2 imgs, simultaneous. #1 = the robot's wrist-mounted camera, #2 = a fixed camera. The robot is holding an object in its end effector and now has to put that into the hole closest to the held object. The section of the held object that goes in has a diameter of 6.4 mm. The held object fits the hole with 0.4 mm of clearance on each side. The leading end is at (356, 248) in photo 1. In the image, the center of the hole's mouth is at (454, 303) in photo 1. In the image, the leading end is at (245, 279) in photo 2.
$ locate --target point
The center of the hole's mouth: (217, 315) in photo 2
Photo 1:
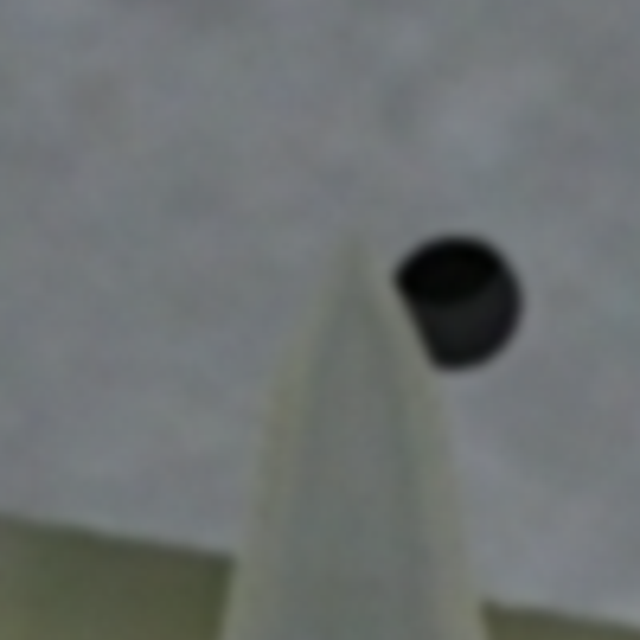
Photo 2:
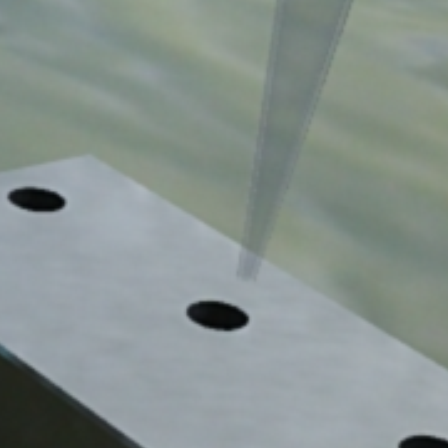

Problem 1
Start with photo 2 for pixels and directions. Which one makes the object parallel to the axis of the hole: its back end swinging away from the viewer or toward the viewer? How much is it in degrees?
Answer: 4° toward
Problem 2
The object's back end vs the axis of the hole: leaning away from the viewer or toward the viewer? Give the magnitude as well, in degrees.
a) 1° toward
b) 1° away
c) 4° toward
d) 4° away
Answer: d
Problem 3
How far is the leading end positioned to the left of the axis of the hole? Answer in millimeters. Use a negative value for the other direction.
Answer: -2.4
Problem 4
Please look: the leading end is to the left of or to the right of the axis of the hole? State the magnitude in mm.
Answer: 2.4 mm right
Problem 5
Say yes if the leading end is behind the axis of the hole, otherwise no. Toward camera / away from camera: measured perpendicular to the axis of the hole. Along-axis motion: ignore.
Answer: No
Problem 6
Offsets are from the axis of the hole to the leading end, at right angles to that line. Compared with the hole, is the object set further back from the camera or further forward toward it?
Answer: Further forward
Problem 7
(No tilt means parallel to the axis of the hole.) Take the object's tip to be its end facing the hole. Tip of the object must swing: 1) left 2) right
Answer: 2
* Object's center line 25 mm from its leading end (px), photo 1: (355, 363)
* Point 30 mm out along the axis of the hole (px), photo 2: (260, 62)
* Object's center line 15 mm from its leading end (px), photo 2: (277, 149)
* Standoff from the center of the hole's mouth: 7.9 mm
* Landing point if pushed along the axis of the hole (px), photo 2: (234, 344)
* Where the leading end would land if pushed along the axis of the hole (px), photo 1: (354, 229)
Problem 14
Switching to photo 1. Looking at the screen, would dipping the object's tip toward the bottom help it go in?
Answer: Yes
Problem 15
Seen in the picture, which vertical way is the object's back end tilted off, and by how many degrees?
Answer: Down, 5°
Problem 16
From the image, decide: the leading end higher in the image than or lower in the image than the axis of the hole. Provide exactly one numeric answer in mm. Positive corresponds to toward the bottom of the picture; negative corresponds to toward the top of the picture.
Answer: -3.9
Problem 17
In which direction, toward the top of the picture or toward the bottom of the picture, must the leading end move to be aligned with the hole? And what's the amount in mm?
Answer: 3.9 mm down
